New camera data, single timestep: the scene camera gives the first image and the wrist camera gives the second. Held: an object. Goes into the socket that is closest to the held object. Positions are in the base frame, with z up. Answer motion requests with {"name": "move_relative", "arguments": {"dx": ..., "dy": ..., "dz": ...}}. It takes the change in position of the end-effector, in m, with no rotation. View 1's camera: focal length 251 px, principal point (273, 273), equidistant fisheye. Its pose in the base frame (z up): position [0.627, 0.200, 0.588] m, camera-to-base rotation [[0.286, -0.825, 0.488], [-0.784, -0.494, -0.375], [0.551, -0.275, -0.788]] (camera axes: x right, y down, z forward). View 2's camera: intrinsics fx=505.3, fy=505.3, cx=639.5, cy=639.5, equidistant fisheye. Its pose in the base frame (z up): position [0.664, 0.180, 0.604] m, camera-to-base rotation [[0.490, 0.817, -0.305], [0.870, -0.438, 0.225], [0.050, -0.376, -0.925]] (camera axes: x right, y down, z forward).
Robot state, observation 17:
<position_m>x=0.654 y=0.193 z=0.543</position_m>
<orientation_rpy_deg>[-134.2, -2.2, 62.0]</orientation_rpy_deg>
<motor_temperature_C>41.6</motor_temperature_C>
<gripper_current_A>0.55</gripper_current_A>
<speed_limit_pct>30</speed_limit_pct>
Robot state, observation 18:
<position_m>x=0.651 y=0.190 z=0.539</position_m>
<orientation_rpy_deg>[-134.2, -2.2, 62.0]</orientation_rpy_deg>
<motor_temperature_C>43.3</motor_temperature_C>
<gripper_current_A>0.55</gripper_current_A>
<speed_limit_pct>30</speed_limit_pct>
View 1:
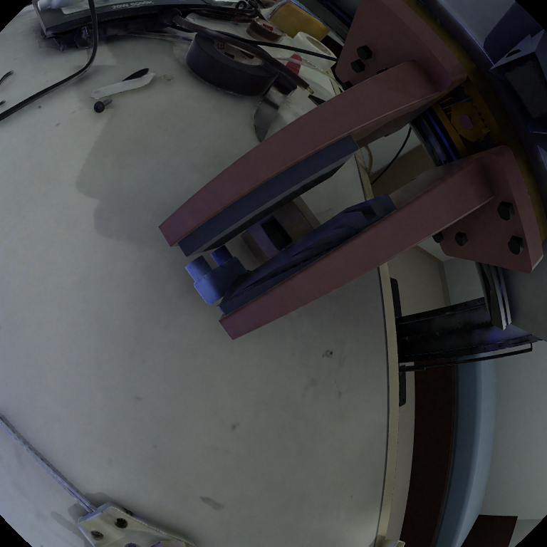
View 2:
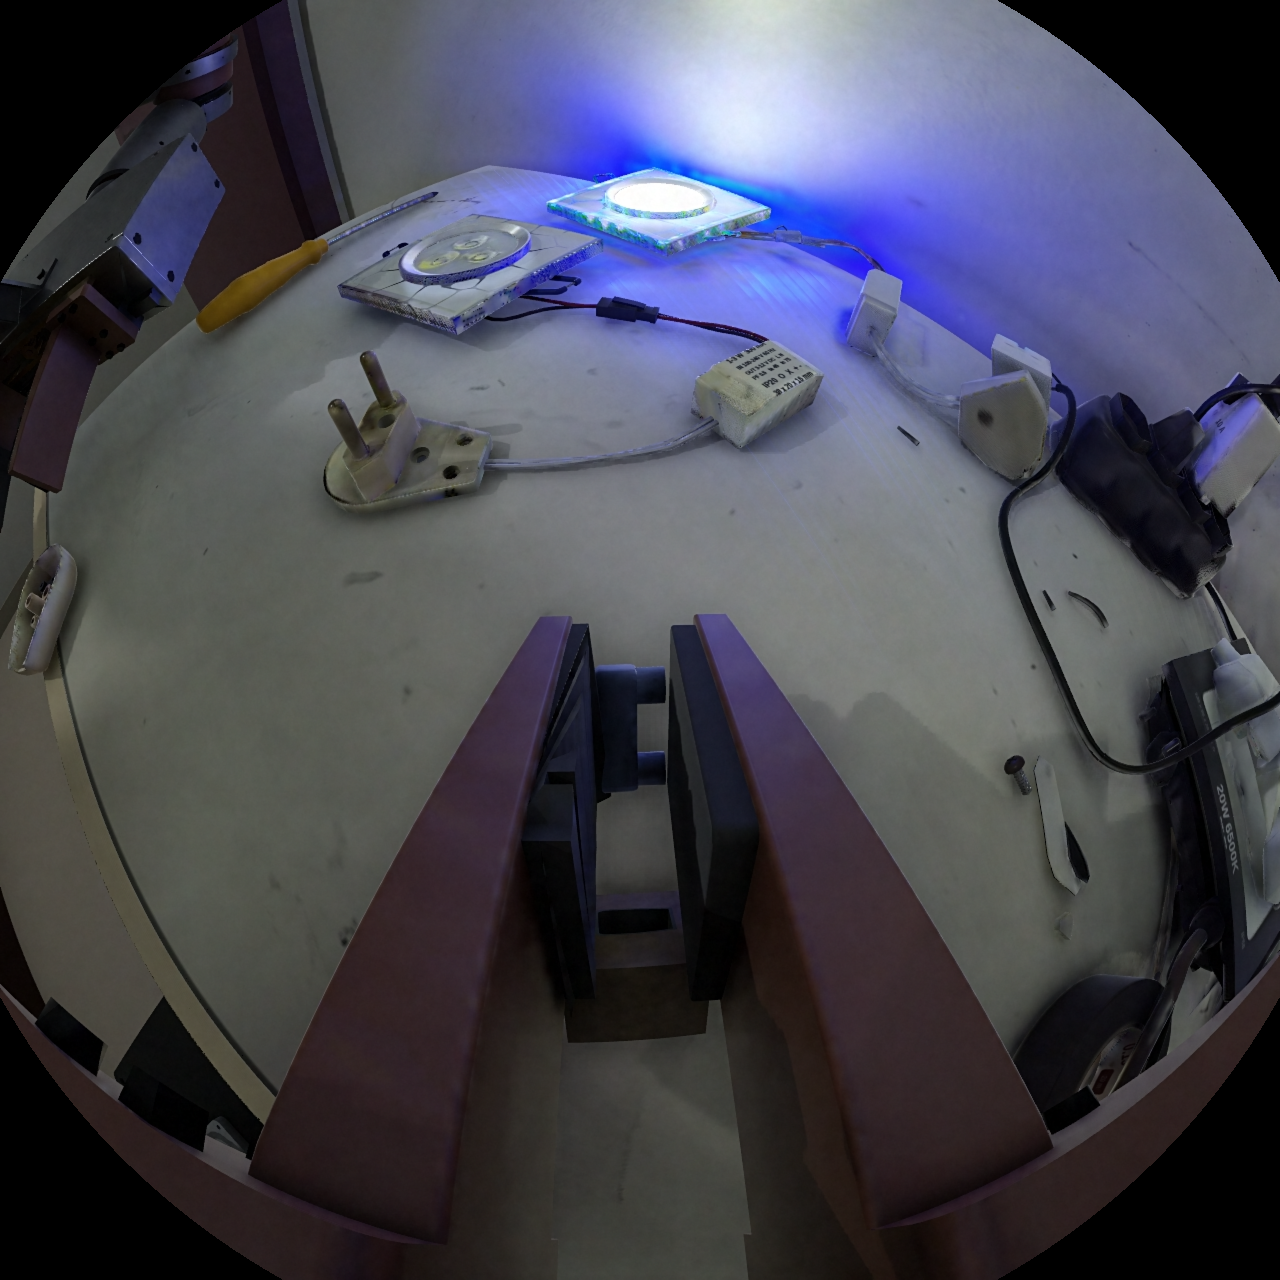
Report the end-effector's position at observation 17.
x=0.654 y=0.193 z=0.543
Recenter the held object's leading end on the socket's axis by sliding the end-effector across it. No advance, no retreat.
{"name": "move_relative", "arguments": {"dx": 0.003, "dy": -0.002, "dz": 0.007}}
